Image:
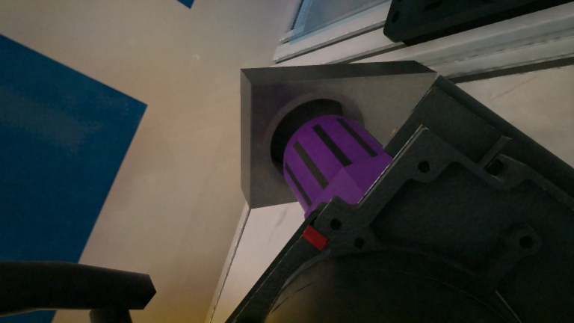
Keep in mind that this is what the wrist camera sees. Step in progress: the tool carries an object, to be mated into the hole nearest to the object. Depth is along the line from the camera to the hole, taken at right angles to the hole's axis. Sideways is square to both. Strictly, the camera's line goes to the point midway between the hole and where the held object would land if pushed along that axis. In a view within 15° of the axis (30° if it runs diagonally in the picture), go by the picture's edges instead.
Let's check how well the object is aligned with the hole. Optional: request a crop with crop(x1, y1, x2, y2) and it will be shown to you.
crop(230, 60, 400, 230)
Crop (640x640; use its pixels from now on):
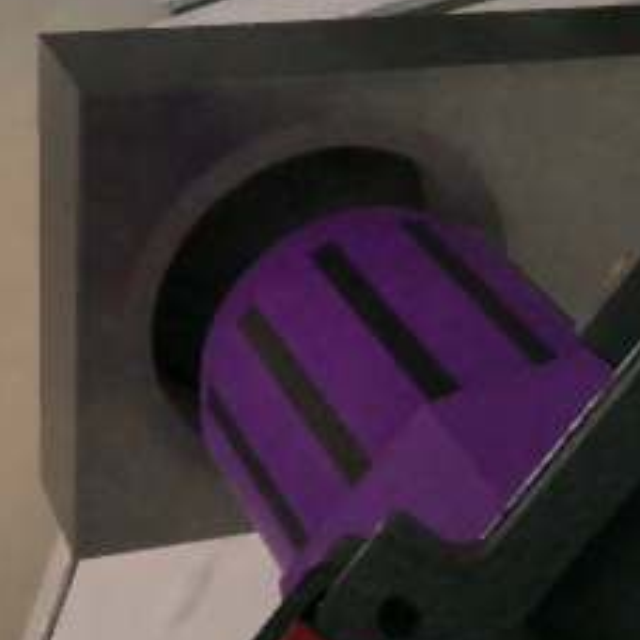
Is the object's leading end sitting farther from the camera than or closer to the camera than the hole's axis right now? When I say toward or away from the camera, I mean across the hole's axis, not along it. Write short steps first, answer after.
Leading end at [344, 343], hole at [321, 312]
Gap along the axis ≈ 3.9 mm
Pushed straight in, it lands at [334, 330]
Its miss has a component of 23.0 px farther from the camera
Scale that way ≈ 5.23 px/mm
Offset = 23.0 / 5.23 = 4.4 mm
=> farther
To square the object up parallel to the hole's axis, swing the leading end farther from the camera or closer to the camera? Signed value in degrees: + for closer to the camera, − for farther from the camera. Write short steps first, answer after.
Leading end at [344, 343]
30 mm back along its center line: [436, 458]
If it were straight, that would be at [431, 449]
The difference has a component of 10.2 px farther from the camera
At about 5.39 px/mm, that's 10.2 / 5.39 = 1.9 mm
Its back end leans asin(1.9 / 30) = 4° that way, so its leading end points closer to the camera
=> -4
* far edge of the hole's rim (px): [405, 415]
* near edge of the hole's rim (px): [224, 194]
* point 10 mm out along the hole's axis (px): [346, 343]
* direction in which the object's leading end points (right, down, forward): [-0.35, -0.54, 0.77]
